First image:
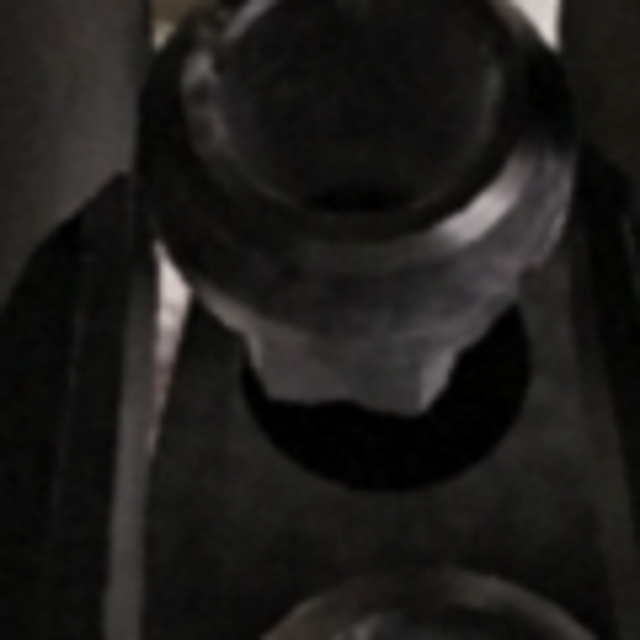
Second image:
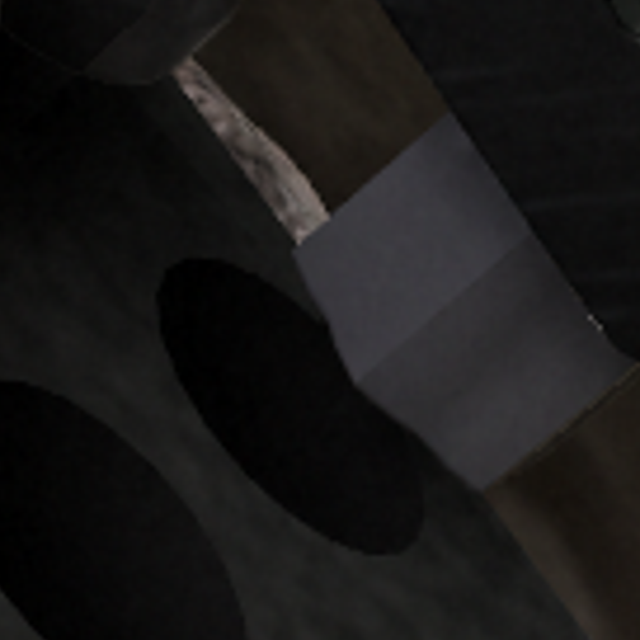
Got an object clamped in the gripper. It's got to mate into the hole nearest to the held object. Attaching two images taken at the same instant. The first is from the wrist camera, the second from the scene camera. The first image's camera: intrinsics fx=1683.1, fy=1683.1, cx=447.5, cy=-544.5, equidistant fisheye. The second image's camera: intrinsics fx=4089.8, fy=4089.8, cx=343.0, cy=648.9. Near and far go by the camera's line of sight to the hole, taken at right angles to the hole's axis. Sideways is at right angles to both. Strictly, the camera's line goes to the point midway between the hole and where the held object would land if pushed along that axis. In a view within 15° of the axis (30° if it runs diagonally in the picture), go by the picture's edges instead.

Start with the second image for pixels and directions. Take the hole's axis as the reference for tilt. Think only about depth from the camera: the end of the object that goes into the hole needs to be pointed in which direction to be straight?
Away from the camera
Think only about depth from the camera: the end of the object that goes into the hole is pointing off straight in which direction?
Toward the camera
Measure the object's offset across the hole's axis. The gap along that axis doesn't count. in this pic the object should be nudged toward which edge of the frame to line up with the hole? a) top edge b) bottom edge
a
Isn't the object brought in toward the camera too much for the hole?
No
